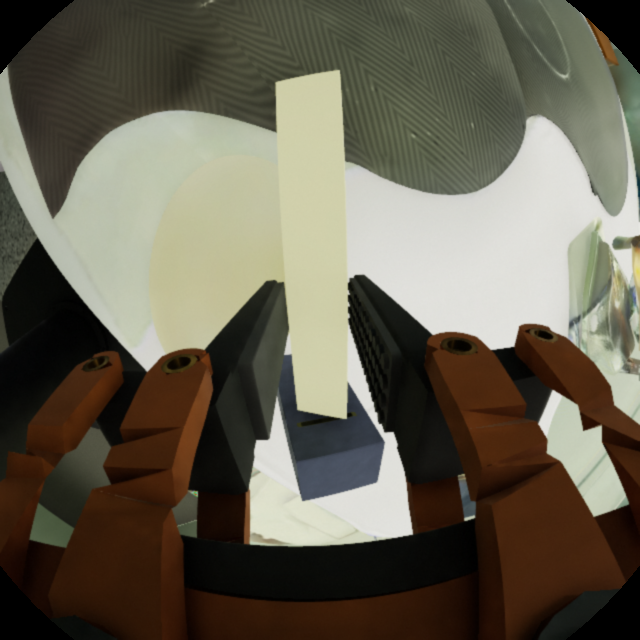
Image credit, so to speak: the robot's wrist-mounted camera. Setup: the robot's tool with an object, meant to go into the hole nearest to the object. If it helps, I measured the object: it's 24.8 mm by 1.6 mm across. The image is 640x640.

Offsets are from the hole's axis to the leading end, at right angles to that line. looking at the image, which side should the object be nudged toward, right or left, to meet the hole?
right
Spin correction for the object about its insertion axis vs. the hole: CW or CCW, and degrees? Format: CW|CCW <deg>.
CCW 33
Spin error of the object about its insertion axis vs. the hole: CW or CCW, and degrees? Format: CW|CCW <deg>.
CW 33
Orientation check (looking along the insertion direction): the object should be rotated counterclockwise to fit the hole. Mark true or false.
True
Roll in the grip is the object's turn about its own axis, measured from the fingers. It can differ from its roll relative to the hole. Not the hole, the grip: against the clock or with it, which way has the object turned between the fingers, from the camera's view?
with
